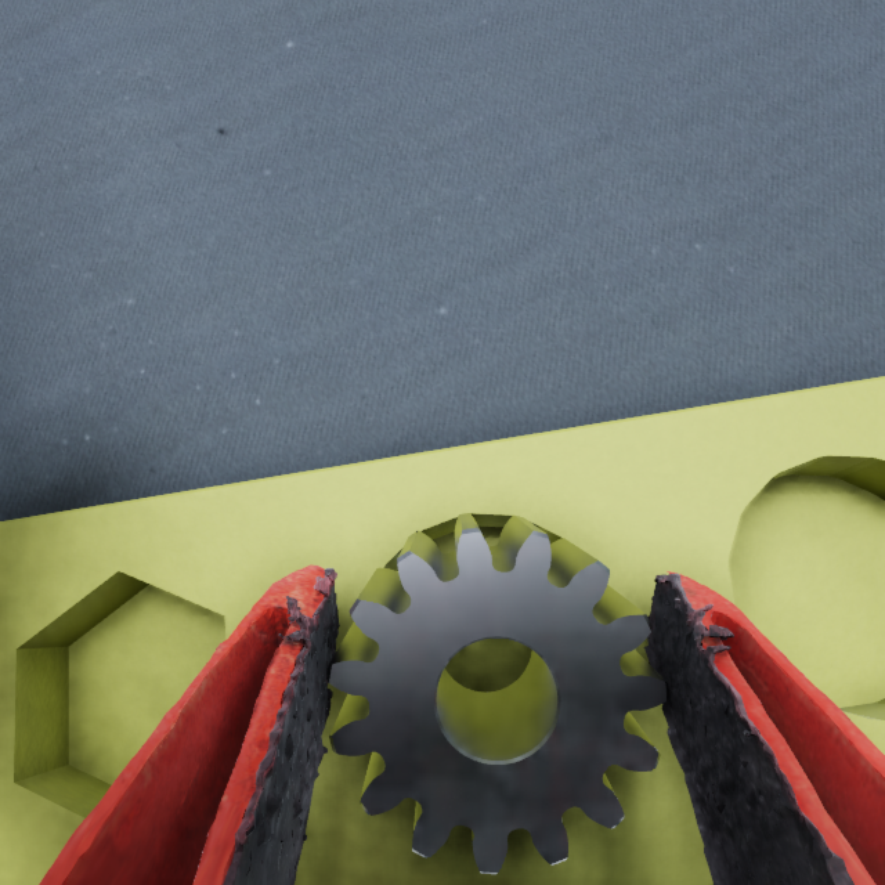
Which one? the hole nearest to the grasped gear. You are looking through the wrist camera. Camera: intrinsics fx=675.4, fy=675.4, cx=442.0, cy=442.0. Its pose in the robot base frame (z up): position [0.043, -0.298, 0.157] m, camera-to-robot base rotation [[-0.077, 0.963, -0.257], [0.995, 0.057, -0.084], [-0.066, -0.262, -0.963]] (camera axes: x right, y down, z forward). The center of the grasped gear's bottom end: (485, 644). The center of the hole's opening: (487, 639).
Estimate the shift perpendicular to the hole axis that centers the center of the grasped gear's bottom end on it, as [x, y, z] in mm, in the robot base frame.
[-0.6, 0.3, 0.0]

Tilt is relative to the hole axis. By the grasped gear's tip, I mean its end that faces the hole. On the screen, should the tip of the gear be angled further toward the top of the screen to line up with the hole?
No
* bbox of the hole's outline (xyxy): [362, 513, 616, 778]

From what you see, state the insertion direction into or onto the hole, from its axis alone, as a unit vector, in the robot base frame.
[0.00, 0.00, -1.00]

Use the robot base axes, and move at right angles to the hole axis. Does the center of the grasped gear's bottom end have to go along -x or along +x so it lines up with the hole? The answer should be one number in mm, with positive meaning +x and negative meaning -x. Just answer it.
-1
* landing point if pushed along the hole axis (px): (485, 643)
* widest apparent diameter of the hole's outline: 266 px
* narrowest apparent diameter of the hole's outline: 254 px

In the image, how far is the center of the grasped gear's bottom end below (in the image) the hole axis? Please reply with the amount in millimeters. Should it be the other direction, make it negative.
1

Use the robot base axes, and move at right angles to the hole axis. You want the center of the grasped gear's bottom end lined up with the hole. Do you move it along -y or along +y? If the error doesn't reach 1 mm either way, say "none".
none

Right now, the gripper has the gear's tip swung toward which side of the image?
Left
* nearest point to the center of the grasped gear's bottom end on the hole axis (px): (487, 640)
